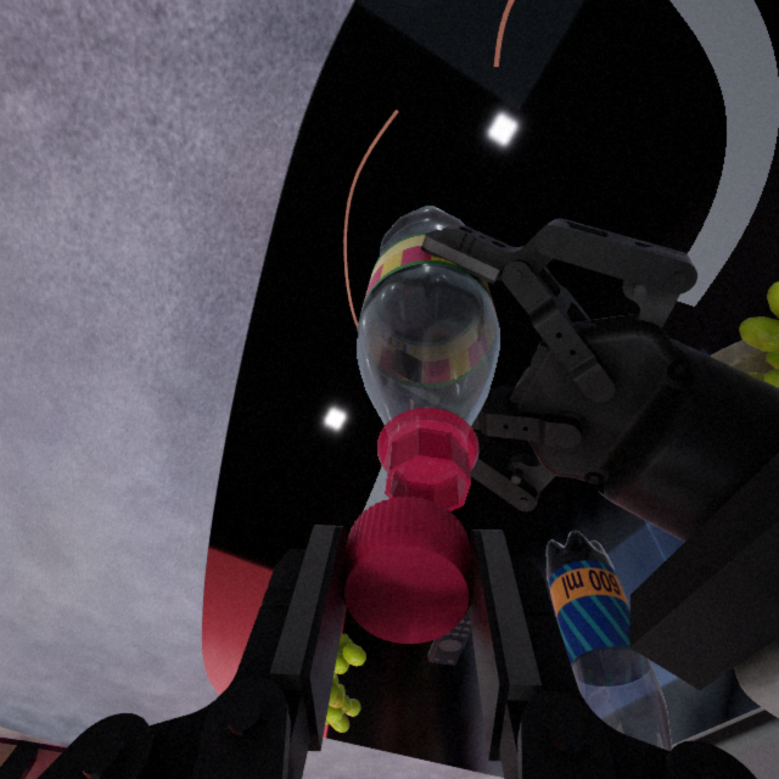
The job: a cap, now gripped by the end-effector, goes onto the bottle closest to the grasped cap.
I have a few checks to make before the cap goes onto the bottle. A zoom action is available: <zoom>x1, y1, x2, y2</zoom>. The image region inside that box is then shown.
<zoom>240, 430, 500, 690</zoom>
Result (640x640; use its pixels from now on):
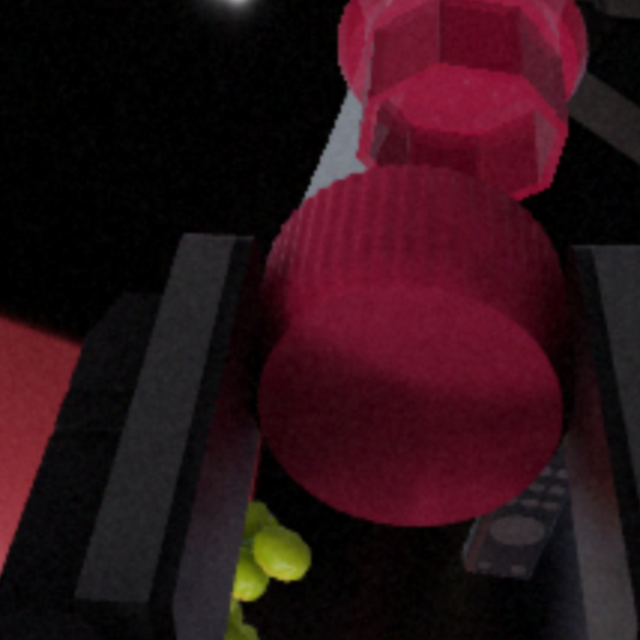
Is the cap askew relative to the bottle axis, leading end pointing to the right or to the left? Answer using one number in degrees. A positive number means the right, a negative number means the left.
-0.2
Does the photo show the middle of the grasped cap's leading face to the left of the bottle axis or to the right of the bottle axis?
left
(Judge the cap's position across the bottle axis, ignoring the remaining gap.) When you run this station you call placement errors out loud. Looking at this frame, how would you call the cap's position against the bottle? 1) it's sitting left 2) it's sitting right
1
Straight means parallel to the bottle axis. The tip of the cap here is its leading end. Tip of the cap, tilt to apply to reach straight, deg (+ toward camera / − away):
12.9°
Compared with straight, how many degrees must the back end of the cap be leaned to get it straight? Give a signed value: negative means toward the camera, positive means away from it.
+12.9°
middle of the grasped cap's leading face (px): (413, 292)
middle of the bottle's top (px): (462, 143)
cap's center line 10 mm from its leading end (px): (410, 362)
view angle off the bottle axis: 44.8 degrees
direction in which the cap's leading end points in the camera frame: [0.06, -0.34, 0.94]
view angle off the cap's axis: 38.8 degrees
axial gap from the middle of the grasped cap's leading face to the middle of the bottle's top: 21.0 mm
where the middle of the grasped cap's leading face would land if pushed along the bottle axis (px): (418, 143)
